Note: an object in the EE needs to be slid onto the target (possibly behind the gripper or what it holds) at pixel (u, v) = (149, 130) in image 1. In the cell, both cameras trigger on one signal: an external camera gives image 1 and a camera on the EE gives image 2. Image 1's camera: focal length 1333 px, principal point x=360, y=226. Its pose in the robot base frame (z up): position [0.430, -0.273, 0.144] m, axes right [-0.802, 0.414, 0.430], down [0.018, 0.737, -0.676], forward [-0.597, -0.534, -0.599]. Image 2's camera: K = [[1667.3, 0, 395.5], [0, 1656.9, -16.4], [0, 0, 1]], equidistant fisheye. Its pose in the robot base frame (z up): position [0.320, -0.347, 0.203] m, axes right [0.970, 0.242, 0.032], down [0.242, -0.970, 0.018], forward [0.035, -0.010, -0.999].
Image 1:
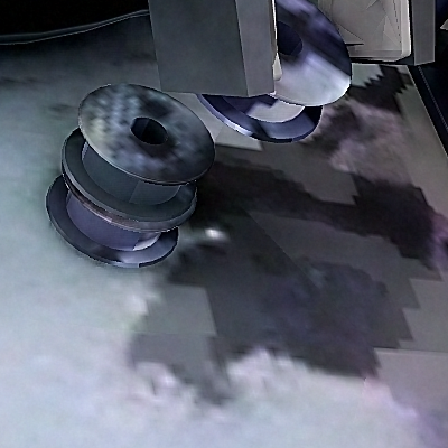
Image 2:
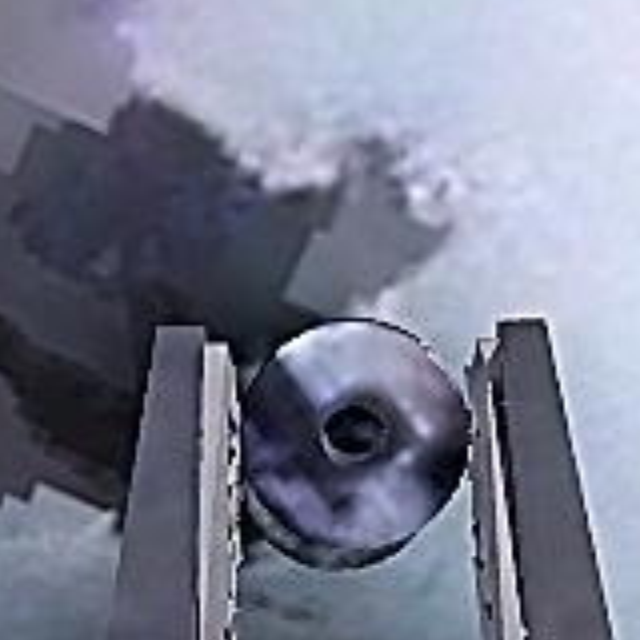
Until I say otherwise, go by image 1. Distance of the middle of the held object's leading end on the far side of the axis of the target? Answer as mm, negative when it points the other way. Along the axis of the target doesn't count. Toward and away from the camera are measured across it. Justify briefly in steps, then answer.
Image 1: leading end at x=251, y=80, target at x=149, y=130
Image 2: leading end at x=353, y=425, target at x=338, y=484
Let g be the gap along the axis, d the offset away from image 1's camera, and s the offset to the right in image 1
s ≈ 9.9 mm
In image 1 it looks 12.2 mm out along the axis: 0.79 g + 0.61 d - 0.02 s = 12.2
In image 2 it looks 1.5 mm across the axis (right is positive): -0.78 d - 0.63 s = 1.5
Solving: g = 23.4 mm, d = -9.9 mm
Answer: -9.9

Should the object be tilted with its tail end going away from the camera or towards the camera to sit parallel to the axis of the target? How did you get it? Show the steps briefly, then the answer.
Leading end at x=251, y=80
10 mm back along its center line: x=286, y=33
If it were straight, that would be at x=279, y=24
The difference has a component of 3.8 px towards the camera
At about 3.94 px/mm, that's 3.8 / 3.94 = 1.0 mm
Its tail end leans asin(1.0 / 10) = 6° that way, so its leading end points away from the camera
Answer: away

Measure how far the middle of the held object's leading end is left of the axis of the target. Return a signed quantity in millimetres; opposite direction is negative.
-9.9

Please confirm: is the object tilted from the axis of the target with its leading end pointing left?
yes

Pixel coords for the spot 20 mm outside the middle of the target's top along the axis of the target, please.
x=195, y=30

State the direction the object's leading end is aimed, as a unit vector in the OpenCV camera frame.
[-0.52, 0.55, 0.65]

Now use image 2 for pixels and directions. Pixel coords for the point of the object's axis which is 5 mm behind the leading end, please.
x=354, y=432

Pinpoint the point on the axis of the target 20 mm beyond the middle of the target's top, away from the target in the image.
x=338, y=544

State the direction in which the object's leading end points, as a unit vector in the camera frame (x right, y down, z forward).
[-0.03, 0.14, 0.99]

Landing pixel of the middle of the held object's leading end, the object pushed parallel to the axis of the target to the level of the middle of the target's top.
x=352, y=368

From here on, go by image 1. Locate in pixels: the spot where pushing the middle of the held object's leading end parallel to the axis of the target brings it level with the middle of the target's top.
x=191, y=197
